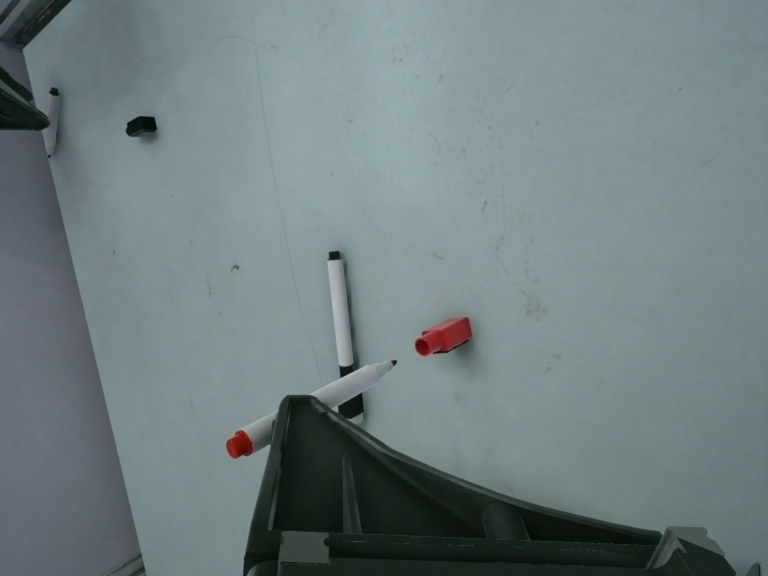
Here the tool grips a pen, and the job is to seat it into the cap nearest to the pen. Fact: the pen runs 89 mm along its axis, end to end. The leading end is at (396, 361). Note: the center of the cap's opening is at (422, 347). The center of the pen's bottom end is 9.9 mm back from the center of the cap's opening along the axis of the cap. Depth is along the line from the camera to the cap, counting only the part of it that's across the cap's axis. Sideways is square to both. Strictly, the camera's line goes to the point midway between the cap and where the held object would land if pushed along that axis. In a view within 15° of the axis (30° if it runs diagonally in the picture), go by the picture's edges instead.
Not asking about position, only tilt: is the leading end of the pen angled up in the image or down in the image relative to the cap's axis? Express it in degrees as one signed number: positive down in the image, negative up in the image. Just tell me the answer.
0
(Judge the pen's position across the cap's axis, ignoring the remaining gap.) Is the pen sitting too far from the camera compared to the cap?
Yes
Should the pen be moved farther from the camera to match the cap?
No
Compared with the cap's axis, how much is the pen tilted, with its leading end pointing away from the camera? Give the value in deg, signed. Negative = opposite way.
1
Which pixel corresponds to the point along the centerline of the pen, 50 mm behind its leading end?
(317, 403)
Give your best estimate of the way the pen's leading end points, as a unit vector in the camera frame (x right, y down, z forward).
[0.63, -0.22, 0.75]
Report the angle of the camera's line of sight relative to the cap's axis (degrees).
41°
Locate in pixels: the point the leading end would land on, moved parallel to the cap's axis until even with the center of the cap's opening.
(408, 354)
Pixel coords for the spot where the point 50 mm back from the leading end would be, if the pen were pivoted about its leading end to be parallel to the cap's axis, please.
(316, 403)
